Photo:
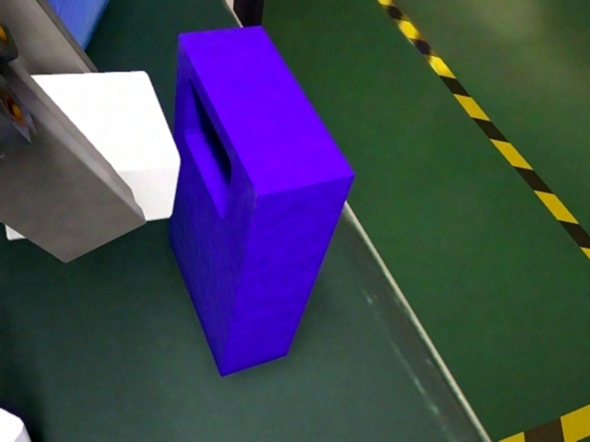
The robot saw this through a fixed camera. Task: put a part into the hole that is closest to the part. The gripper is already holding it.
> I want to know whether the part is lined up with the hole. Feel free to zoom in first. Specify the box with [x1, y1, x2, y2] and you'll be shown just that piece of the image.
[0, 0, 300, 300]
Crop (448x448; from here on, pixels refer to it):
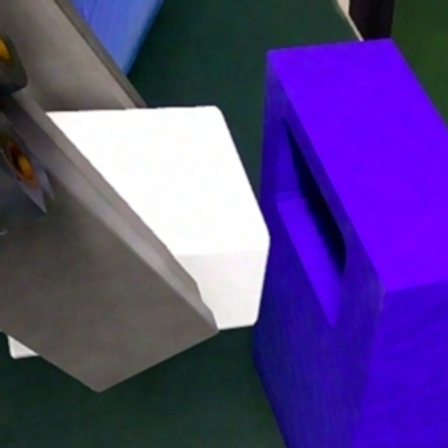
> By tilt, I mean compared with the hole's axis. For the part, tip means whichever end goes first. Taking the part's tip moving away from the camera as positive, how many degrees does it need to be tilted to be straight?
-2.0°
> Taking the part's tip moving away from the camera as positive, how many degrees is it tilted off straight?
2.0°
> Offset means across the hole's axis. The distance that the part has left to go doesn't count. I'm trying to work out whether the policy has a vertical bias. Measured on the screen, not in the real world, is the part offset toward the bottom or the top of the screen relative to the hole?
Top
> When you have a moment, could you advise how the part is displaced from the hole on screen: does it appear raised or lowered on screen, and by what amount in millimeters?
Raised, 4 mm
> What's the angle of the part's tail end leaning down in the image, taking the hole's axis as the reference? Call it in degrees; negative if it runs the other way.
-4.4
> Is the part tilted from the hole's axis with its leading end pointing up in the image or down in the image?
Down
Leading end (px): (237, 214)
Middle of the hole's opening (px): (307, 222)
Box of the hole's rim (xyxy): [275, 110, 348, 334]
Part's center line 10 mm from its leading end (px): (184, 219)
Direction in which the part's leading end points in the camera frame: [0.89, -0.14, 0.43]
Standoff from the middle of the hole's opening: 14 mm
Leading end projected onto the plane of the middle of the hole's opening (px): (307, 203)
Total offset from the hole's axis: 4 mm
